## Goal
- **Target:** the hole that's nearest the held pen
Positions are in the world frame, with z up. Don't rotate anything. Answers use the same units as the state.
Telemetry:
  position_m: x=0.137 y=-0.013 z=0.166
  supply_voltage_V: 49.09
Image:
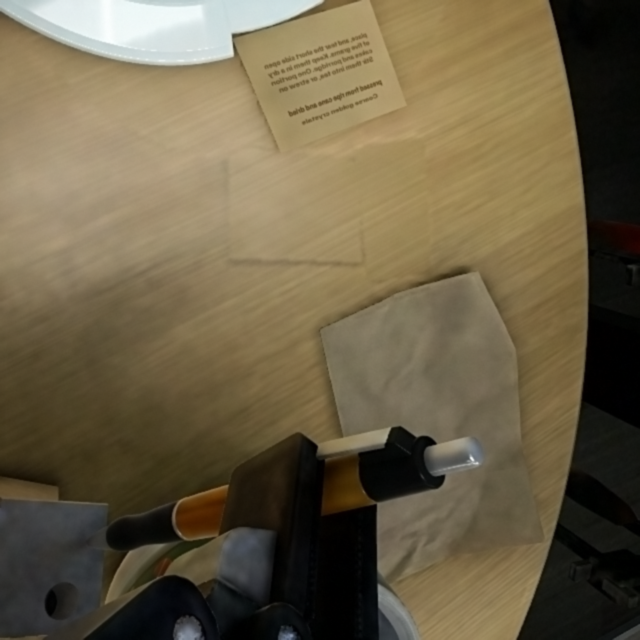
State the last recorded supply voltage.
49.09 V
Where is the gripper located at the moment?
x=0.137 y=-0.013 z=0.166
